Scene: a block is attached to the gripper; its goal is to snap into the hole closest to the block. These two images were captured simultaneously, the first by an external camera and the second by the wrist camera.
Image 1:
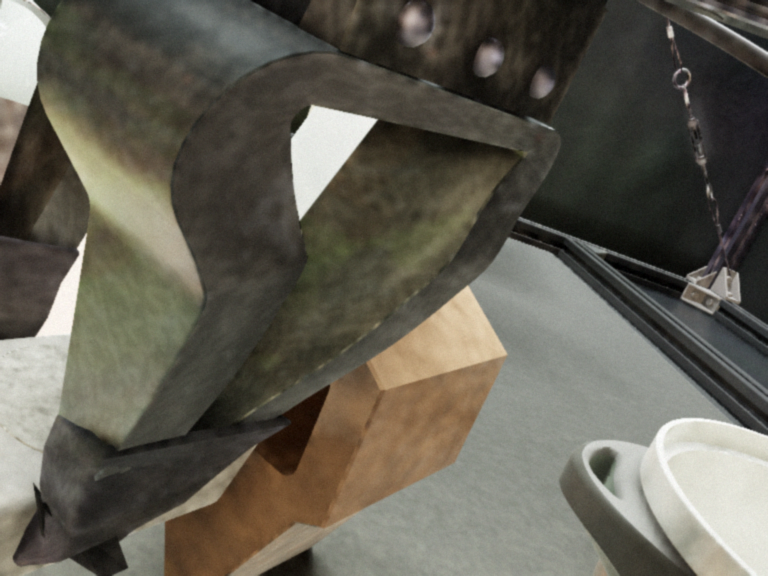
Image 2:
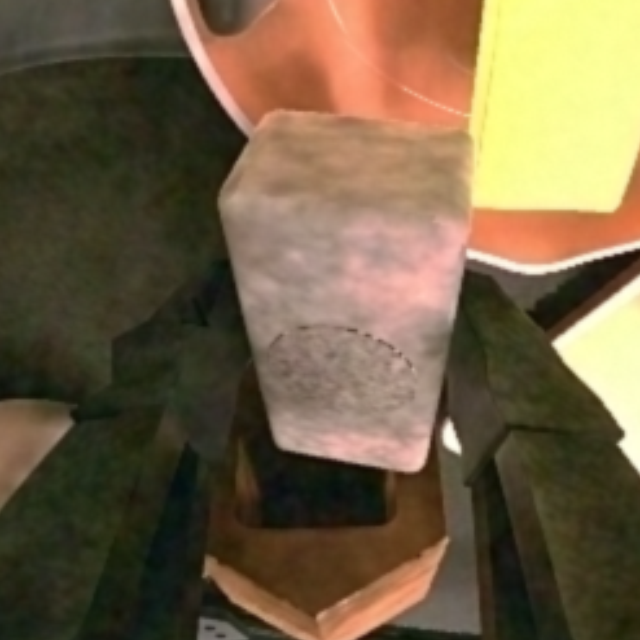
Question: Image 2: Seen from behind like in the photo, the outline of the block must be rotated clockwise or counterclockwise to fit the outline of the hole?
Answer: counterclockwise

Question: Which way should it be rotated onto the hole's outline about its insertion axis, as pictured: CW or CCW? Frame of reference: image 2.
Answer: CCW

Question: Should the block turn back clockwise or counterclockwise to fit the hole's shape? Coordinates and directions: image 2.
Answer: counterclockwise

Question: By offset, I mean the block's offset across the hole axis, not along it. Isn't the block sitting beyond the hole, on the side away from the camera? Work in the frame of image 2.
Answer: Yes

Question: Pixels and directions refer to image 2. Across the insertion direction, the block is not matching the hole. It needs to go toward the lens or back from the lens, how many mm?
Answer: Toward the lens, 11.0 mm.

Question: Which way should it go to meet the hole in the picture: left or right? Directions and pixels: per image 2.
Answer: Left
